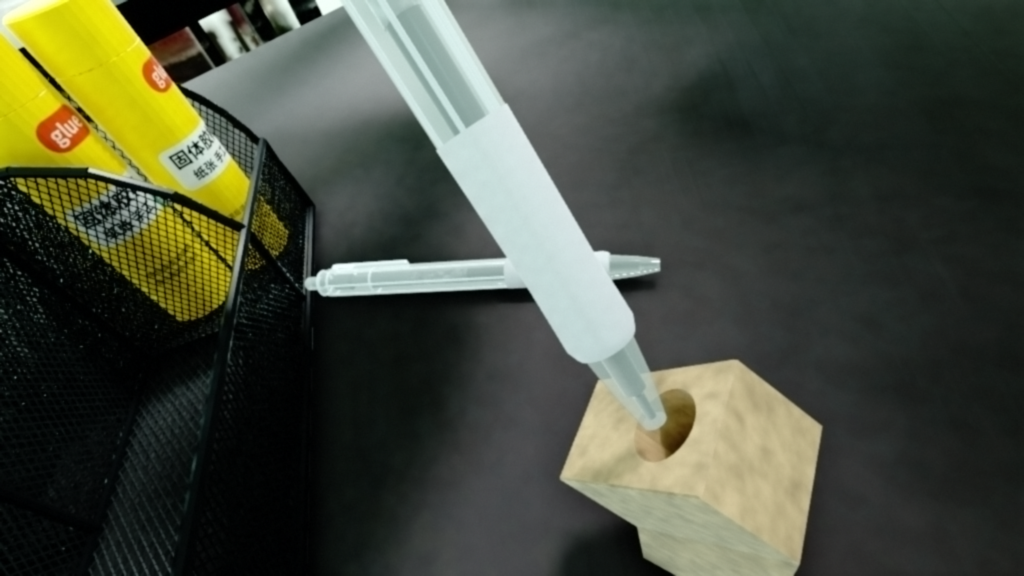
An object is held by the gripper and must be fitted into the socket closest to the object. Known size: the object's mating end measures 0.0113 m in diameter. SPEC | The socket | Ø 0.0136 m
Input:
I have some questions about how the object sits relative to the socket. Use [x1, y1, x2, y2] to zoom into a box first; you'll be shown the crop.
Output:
[410, 160, 780, 530]
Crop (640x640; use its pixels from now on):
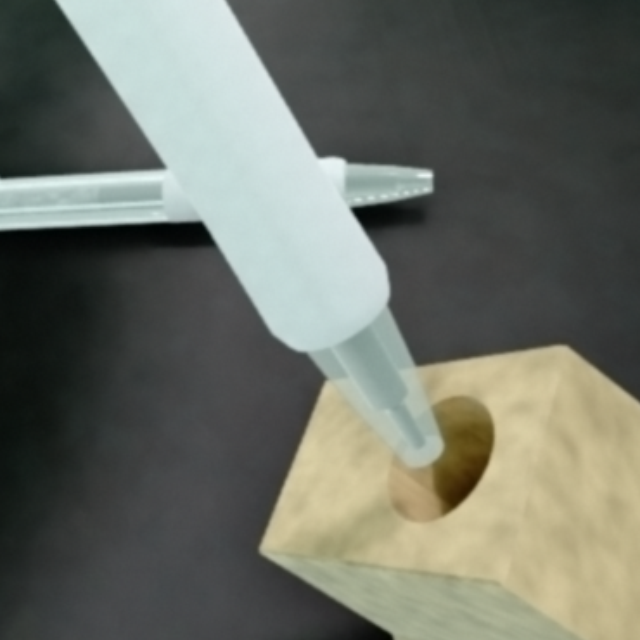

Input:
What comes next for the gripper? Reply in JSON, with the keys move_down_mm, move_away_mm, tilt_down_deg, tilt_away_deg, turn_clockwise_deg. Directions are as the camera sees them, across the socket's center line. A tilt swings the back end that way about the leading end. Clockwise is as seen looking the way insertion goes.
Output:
{"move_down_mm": -0.4, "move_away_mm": 0.7, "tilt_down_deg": 20, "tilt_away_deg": 3, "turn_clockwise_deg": 0}

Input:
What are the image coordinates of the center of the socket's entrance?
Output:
(438, 457)

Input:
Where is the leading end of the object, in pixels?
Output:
(423, 451)

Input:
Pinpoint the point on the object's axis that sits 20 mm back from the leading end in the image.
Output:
(321, 287)

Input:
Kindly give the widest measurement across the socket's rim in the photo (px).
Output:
140

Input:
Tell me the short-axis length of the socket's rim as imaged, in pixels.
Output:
89

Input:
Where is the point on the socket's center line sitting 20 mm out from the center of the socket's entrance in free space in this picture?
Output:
(283, 348)

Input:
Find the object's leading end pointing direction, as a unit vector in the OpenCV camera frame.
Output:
[0.53, 0.80, 0.26]

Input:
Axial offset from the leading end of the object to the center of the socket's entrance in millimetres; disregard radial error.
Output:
2.2 mm

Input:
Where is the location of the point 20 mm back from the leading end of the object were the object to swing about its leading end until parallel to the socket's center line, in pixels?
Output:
(264, 341)

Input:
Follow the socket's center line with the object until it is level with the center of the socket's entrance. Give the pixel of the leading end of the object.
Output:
(439, 463)
